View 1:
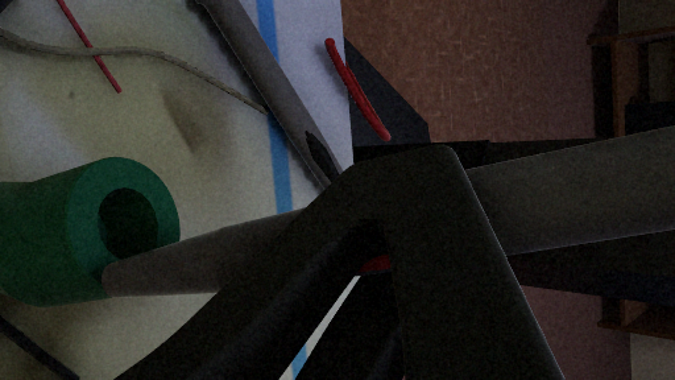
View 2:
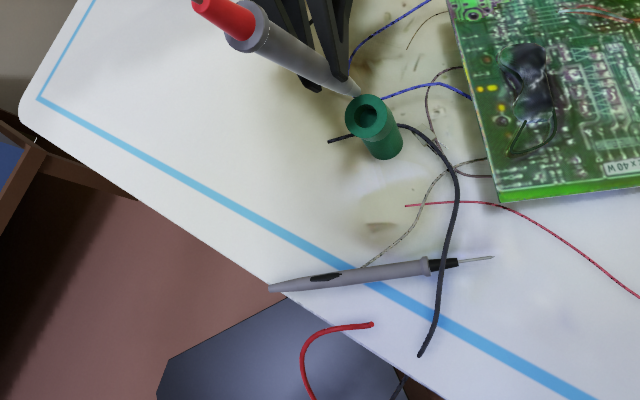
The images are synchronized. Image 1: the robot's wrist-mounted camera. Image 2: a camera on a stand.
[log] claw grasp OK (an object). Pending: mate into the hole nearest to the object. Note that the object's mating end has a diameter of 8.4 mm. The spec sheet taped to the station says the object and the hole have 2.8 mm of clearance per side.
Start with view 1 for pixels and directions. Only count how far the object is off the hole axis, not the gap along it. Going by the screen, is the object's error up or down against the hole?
The error is down on the screen.

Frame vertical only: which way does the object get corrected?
Toward the top

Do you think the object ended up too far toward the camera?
Yes

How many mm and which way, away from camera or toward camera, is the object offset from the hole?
10.5 mm toward the camera.

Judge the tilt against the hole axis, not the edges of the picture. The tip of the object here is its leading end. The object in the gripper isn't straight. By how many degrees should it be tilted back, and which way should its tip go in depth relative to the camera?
3°, tip away from the camera
